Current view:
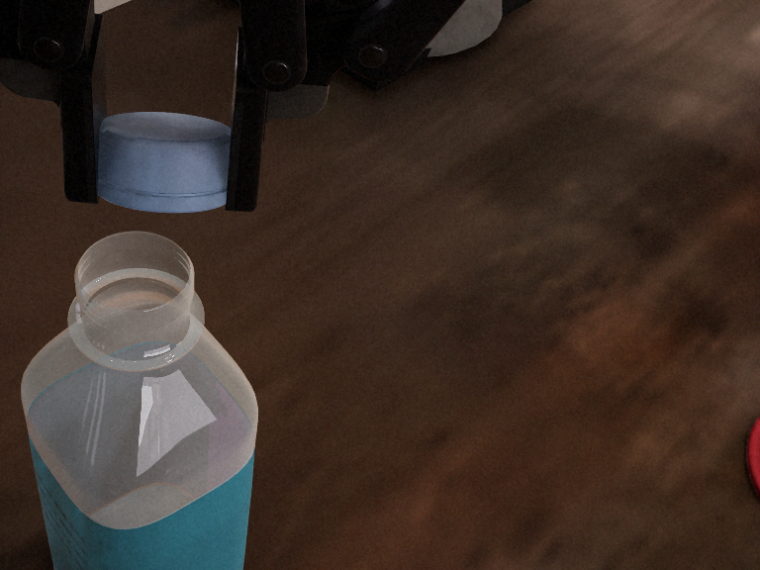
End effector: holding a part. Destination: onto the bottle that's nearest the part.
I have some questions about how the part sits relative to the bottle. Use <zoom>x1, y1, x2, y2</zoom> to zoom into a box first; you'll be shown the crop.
<zoom>10, 60, 290, 340</zoom>
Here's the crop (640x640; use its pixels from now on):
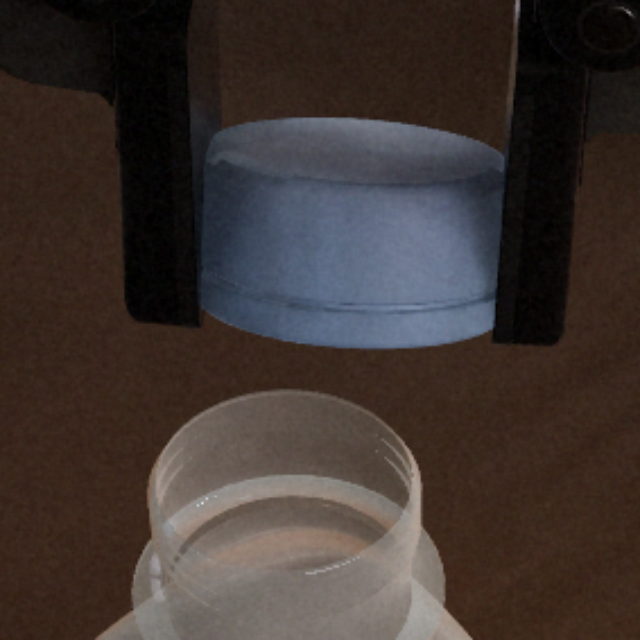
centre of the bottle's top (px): (285, 481)
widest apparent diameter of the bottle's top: 273 px
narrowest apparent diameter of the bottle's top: 191 px
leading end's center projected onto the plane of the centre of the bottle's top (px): (355, 399)
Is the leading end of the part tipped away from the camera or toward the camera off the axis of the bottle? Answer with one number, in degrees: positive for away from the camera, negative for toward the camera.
-25
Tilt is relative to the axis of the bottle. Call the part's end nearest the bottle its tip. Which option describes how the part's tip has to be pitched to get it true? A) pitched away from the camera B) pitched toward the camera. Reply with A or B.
A
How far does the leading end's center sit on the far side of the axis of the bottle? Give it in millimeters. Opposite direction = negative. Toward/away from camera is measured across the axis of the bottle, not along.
11.5
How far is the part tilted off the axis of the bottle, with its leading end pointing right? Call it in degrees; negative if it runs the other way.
-3
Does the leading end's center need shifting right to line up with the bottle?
no
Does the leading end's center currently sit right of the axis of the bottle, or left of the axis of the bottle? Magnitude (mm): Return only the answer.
right, 7.2 mm
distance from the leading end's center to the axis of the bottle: 13.6 mm
